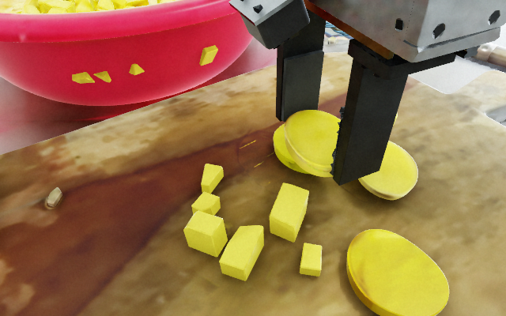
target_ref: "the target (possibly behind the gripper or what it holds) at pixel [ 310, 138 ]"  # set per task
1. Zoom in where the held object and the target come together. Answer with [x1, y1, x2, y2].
[220, 70, 420, 270]
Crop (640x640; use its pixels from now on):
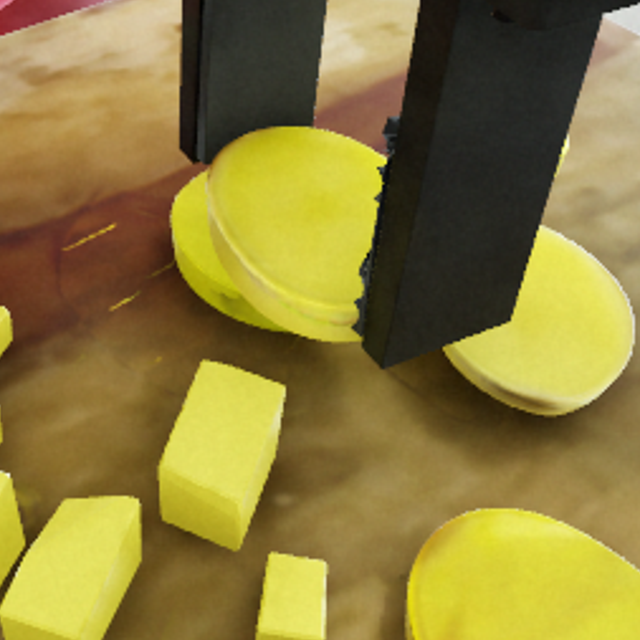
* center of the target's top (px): (289, 216)
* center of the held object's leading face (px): (316, 248)
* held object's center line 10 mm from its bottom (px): (321, 208)
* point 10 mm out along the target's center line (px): (293, 182)
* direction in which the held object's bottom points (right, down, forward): [0.01, 0.75, 0.66]

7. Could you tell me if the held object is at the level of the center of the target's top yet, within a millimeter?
no
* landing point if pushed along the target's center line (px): (306, 320)

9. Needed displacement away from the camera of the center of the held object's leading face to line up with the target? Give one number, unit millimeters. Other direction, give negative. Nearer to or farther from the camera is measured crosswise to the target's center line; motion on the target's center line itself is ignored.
+34

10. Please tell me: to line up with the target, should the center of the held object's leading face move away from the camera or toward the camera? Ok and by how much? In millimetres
away, 34 mm

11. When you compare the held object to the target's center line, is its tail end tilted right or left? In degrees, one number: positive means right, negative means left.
0
